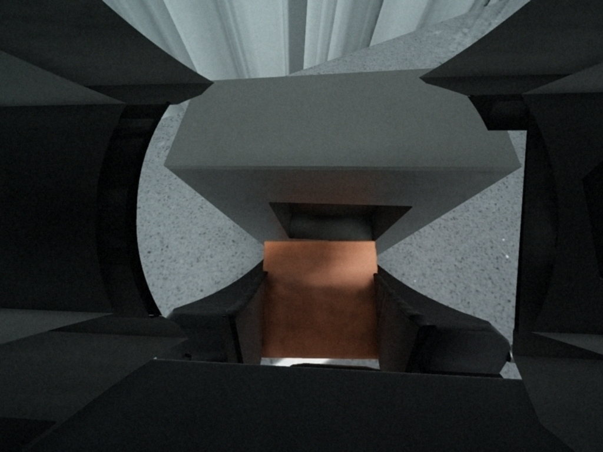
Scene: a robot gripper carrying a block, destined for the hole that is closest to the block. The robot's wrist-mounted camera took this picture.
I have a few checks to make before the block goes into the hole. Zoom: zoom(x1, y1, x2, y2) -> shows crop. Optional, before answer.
zoom(200, 90, 520, 410)
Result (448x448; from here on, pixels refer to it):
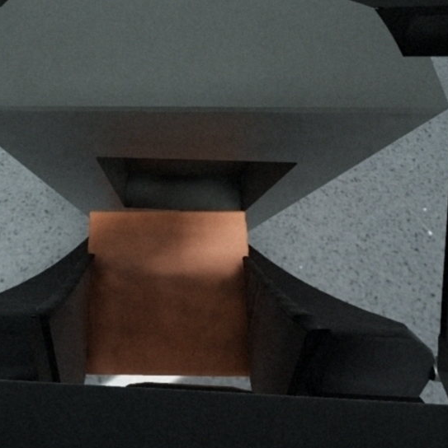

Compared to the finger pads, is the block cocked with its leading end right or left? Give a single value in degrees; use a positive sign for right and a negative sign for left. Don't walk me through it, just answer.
-1

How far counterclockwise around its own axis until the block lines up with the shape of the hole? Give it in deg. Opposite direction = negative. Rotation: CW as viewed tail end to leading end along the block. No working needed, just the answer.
4

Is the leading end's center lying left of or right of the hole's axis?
left

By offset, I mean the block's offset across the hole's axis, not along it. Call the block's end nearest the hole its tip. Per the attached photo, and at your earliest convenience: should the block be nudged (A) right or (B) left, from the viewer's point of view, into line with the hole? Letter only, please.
A

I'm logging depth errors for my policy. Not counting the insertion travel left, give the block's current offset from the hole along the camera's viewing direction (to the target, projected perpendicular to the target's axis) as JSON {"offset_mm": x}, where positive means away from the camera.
{"offset_mm": 21.4}

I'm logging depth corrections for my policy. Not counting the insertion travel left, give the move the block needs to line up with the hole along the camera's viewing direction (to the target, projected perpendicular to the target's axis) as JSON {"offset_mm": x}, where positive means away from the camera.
{"offset_mm": -21.4}

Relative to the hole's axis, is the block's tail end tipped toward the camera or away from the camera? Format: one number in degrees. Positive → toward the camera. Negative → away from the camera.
-7

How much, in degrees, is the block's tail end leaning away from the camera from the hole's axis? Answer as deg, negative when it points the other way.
7

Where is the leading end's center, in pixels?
(162, 219)

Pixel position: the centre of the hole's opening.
(185, 191)

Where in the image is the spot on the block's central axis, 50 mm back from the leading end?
(164, 325)

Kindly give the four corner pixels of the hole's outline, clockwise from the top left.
(94, 156), (299, 162), (242, 213), (124, 207)

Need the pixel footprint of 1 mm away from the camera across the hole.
0.8

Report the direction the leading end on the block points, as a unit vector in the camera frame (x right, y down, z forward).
[0.00, -0.97, 0.22]

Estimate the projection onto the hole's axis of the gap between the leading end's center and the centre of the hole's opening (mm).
7.8 mm

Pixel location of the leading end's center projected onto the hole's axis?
(185, 208)

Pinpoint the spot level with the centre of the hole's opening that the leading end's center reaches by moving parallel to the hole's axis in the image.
(163, 204)
